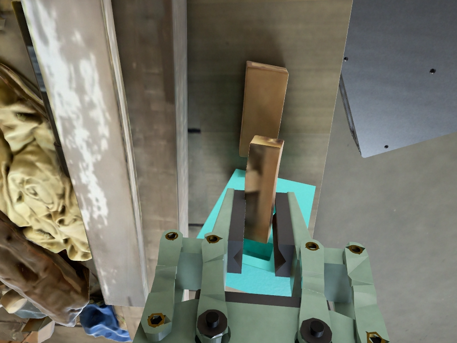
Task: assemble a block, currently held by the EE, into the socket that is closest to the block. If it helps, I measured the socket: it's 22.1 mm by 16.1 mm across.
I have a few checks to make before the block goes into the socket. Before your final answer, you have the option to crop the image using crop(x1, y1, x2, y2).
crop(190, 160, 330, 300)
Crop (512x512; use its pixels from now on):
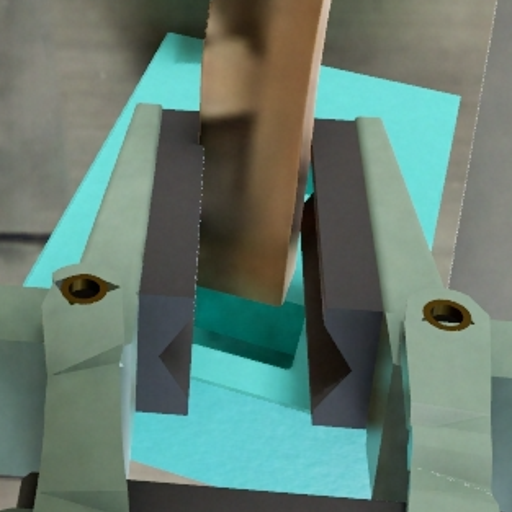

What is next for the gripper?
Twist the block 2 deg counterclockwise, as seen from its rear end. Move the block 3 mm toward the camera. Then push it straight in.

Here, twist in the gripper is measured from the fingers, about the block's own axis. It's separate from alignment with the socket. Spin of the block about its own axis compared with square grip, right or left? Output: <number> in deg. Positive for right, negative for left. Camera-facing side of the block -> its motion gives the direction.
-16

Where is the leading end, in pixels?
(245, 279)

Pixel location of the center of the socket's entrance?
(240, 321)

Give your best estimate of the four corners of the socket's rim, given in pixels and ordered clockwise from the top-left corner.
(195, 275), (309, 306), (290, 371), (169, 337)

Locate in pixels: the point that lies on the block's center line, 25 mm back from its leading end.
(255, 173)

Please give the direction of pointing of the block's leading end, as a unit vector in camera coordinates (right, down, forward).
[-0.01, 0.82, 0.57]

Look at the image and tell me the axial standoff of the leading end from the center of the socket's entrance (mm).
8

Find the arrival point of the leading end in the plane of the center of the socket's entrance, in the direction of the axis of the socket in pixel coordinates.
(241, 309)
